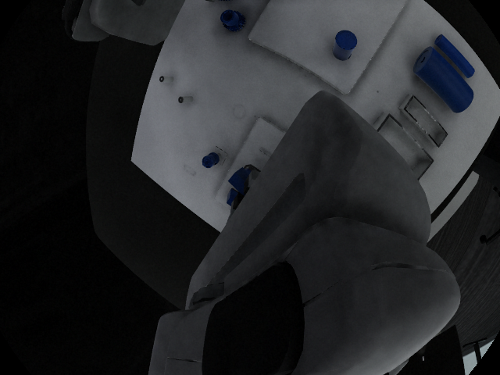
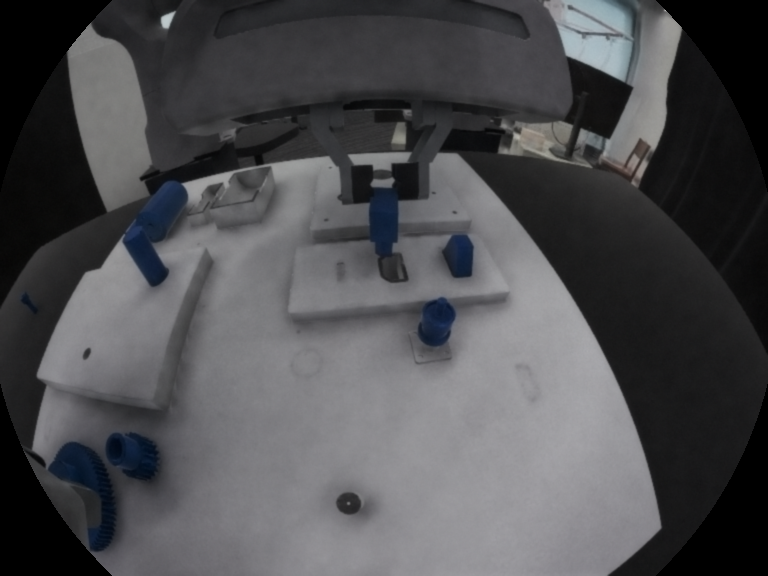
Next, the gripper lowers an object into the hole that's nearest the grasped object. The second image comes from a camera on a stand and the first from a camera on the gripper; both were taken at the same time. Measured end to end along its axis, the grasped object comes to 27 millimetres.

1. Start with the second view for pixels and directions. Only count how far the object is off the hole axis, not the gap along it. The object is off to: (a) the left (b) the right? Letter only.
a
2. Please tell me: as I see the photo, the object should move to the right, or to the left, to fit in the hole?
To the right
